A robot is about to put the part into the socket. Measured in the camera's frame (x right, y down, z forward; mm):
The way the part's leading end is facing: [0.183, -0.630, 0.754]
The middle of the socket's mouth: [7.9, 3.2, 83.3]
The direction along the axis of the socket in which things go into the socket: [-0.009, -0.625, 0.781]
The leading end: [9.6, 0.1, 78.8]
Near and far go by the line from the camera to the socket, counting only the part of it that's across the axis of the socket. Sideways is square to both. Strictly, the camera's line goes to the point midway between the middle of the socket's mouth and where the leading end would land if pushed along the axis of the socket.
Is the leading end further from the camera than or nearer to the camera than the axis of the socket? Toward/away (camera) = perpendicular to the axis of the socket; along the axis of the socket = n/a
Nearer
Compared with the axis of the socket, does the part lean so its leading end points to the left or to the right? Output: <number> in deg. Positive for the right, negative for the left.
11
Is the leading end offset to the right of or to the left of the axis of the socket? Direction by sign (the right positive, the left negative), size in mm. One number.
2.6
